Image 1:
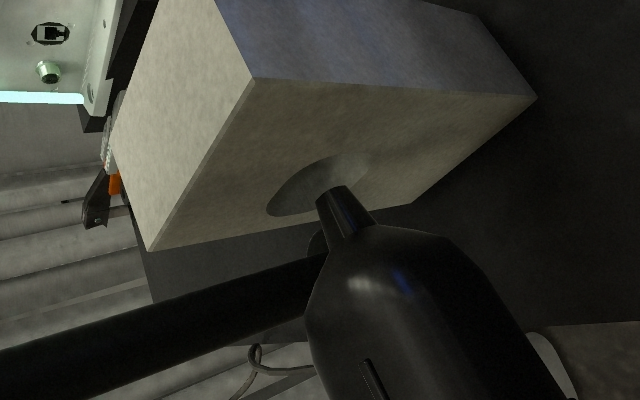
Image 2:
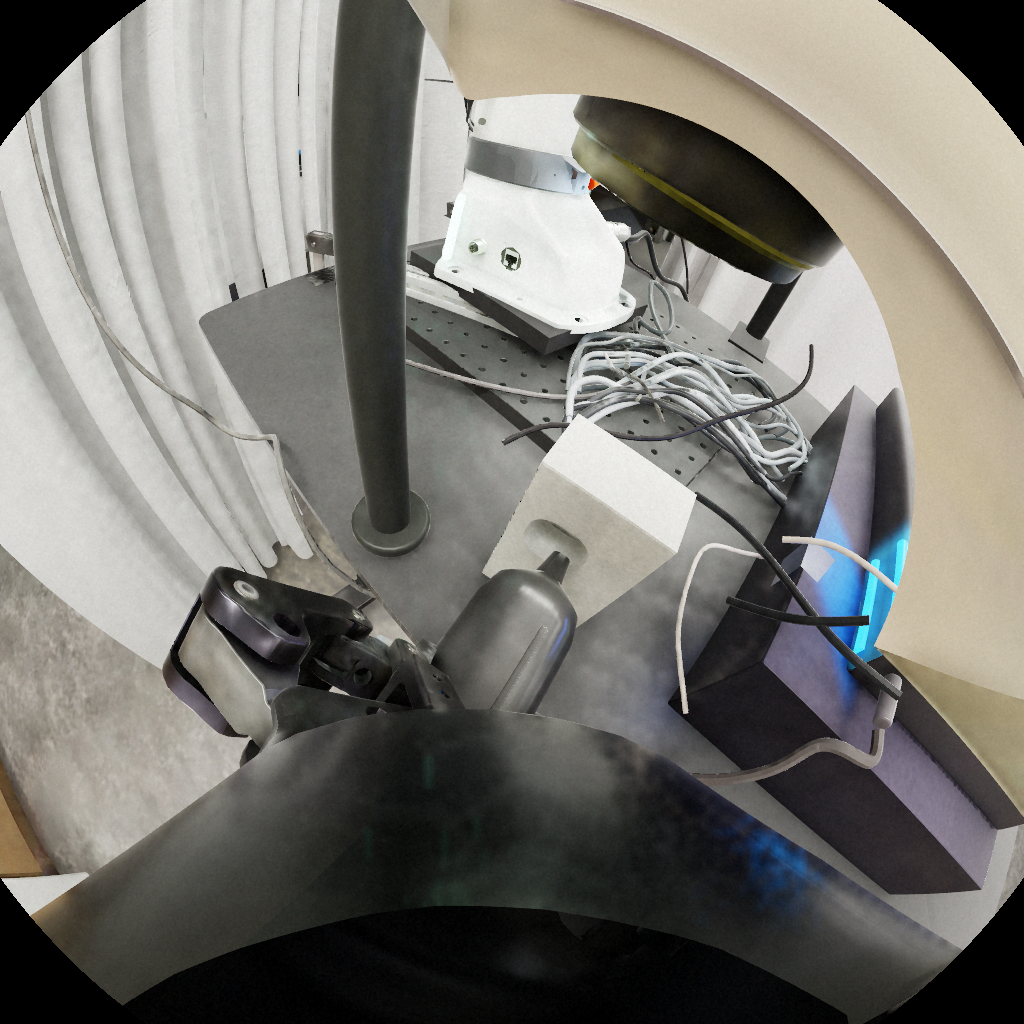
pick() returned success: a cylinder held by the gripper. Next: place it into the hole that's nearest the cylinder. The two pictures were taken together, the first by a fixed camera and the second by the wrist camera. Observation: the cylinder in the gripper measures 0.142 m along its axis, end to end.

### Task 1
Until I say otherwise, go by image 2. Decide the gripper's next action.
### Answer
Shift the cylinder 5 mm left and 2 mm to the far side. Then guide it straight in.
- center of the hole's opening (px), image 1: x=320, y=186
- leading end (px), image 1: x=330, y=195
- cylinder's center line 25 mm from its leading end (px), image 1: x=374, y=275
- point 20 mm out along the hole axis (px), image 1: x=350, y=246
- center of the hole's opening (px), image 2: x=554, y=546
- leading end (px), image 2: x=560, y=558
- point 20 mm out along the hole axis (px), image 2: x=535, y=577
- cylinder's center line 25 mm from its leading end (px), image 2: x=534, y=600
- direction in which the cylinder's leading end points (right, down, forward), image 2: [0.50, -0.67, 0.55]
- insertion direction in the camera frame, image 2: [0.49, -0.66, 0.57]
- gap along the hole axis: 6 mm
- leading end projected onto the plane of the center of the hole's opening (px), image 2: x=565, y=549
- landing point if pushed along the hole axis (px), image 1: x=321, y=177
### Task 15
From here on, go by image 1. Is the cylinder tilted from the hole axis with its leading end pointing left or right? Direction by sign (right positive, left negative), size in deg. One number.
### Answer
-1
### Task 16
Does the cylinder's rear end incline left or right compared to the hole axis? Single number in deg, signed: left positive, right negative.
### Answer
-1
